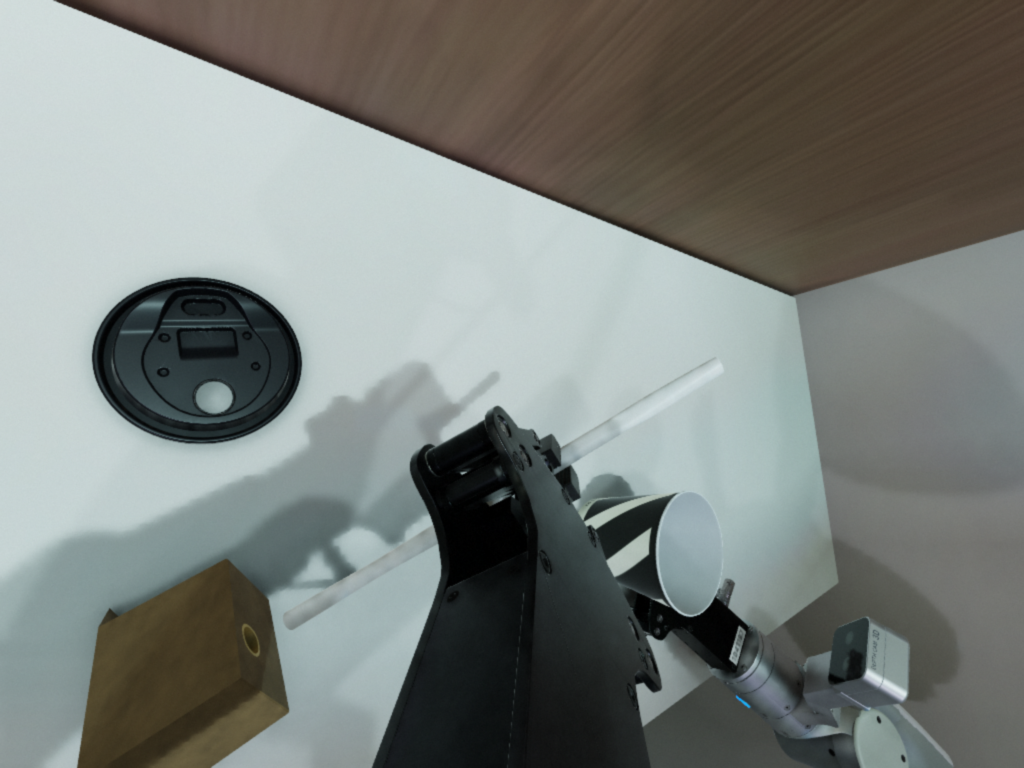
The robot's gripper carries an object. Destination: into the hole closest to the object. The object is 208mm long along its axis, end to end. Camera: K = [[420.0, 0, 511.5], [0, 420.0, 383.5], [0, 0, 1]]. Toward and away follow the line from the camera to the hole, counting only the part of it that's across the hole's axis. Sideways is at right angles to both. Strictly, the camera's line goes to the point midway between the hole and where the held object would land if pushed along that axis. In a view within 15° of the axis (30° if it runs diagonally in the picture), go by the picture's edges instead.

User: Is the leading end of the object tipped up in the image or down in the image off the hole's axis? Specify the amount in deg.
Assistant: Up, 1°

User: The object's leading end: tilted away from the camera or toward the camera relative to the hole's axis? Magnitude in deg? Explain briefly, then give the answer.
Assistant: If it were straight, the object would be seen about 76° from end-on
It's seen about 53° from end-on
Its back end leans 76 - 53 = 23° toward the camera, so its leading end points away from the camera
=> Away, 23°

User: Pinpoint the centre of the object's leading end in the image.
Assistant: (289, 620)

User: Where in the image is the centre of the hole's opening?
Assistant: (251, 639)

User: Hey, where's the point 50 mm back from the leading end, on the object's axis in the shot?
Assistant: (391, 560)

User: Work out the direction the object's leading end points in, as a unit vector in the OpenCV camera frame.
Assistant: [-0.86, 0.52, 0.02]

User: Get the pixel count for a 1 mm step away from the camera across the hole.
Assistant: 0.9

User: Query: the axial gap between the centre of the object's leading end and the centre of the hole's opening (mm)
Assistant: 14.9 mm

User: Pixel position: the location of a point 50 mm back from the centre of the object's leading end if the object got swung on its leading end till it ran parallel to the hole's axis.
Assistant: (399, 552)

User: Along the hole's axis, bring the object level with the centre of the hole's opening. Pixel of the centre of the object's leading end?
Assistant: (252, 644)

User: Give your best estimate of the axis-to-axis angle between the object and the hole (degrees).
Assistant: 24°
